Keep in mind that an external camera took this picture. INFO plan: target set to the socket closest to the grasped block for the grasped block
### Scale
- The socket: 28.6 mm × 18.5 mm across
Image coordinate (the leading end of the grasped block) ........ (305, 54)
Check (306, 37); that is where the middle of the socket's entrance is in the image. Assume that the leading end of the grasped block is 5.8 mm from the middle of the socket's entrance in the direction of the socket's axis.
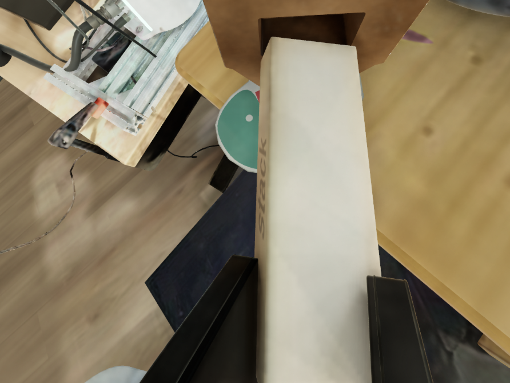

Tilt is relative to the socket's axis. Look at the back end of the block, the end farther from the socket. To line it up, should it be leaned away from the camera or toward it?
Toward it
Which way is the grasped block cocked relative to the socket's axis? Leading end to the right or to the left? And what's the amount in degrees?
right, 1°
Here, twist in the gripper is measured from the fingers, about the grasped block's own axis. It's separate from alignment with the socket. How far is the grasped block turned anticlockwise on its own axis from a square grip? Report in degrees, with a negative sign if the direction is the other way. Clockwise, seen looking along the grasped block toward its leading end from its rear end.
-33
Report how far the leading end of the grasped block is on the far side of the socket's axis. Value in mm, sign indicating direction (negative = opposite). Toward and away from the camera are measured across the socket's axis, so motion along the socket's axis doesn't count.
0.3
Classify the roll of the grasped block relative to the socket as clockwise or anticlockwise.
clockwise
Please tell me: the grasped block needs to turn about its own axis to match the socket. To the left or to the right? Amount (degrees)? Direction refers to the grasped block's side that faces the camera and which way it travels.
left, 14°
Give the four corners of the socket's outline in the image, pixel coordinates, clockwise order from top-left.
(257, 18), (366, 12), (347, 53), (260, 56)
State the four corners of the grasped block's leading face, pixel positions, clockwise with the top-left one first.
(270, 35), (357, 45), (332, 69), (260, 61)
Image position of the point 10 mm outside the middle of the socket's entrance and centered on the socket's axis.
(308, 65)
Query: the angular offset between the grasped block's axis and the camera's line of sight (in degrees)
59°
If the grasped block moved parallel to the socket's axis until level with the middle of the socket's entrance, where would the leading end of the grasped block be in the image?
(304, 37)
